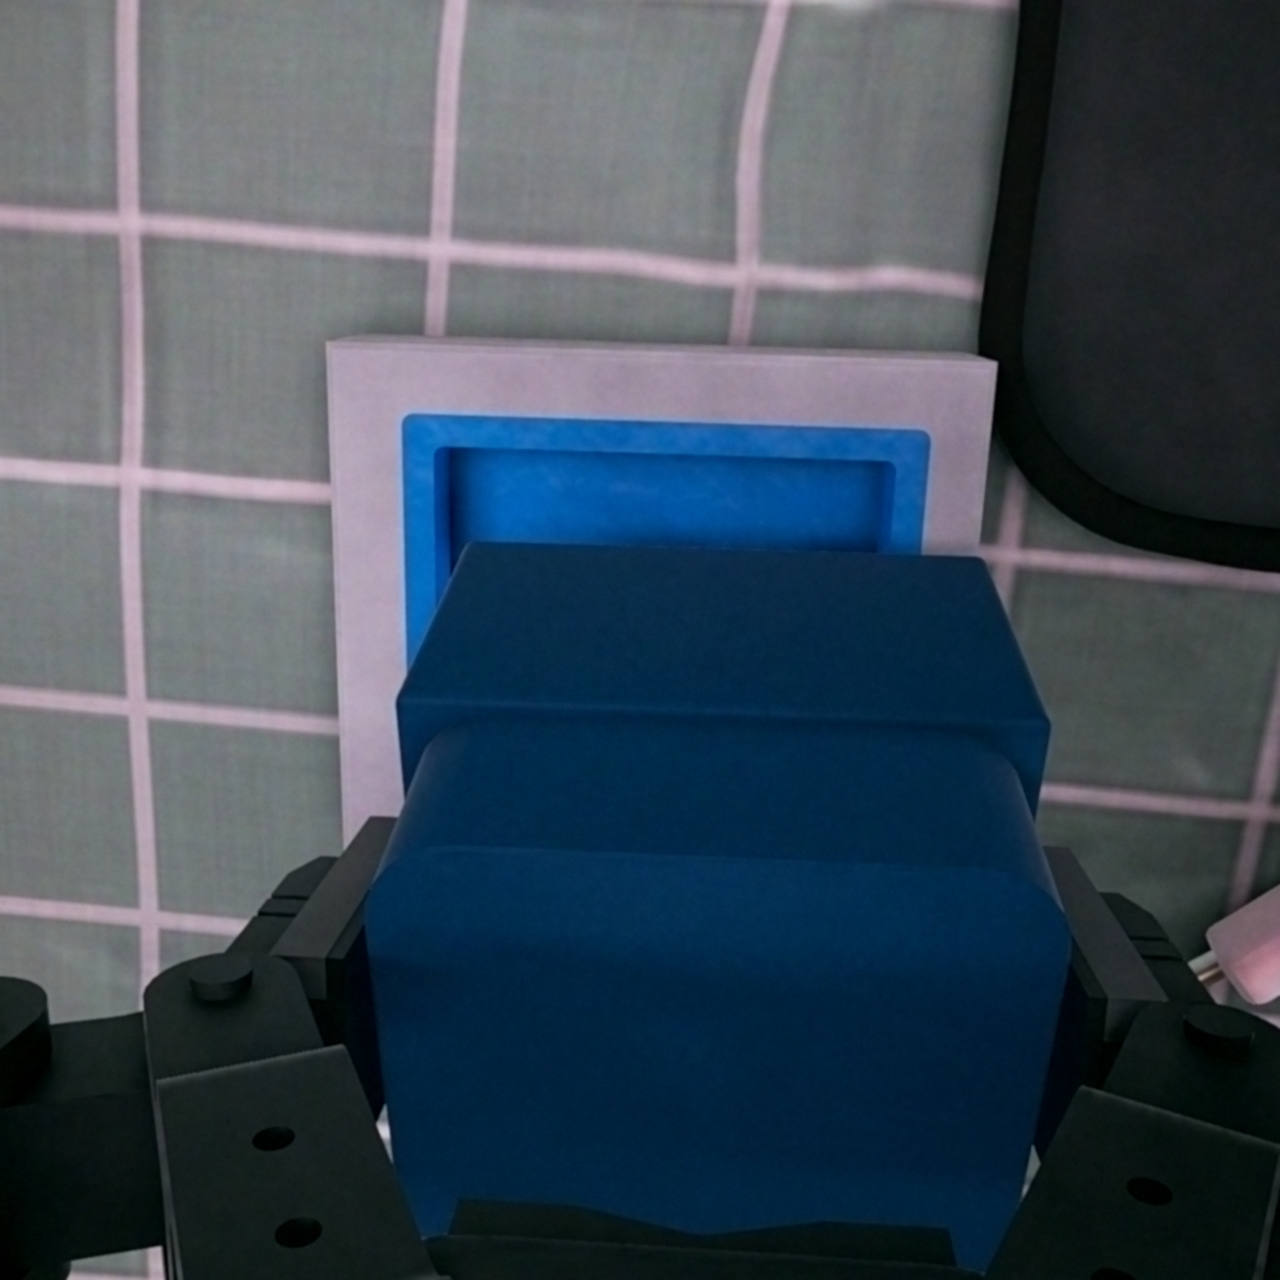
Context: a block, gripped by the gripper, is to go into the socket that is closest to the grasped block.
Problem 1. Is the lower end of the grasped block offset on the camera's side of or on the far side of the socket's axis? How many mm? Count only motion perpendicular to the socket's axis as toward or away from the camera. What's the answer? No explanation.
far side, 7 mm
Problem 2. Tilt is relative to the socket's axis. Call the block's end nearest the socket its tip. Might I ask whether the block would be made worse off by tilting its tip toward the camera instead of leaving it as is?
Yes
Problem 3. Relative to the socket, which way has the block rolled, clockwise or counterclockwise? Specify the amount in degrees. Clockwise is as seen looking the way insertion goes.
counterclockwise, 1°
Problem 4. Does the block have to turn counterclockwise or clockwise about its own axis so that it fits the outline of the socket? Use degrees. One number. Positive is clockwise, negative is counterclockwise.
+1
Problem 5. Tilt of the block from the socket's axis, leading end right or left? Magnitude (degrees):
right, 2°
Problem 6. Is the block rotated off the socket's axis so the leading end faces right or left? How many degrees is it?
right, 2°
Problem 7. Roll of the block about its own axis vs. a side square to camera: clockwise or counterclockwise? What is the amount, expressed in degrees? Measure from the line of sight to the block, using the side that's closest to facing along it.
0°
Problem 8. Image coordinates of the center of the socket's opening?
[656, 675]
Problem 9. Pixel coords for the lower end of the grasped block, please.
[714, 767]
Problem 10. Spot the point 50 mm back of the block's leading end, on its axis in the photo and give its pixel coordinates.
[707, 1044]
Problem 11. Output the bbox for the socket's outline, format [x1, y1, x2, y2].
[433, 445, 897, 886]
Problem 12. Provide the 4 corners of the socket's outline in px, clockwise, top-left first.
[433, 445], [897, 461], [862, 886], [439, 868]
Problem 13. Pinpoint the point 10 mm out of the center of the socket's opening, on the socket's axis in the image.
[655, 696]
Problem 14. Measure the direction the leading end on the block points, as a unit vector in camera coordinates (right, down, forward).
[0.07, -0.46, 0.88]
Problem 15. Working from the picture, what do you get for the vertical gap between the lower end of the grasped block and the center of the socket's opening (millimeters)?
20 mm
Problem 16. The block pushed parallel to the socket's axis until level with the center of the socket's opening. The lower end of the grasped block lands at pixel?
[712, 718]
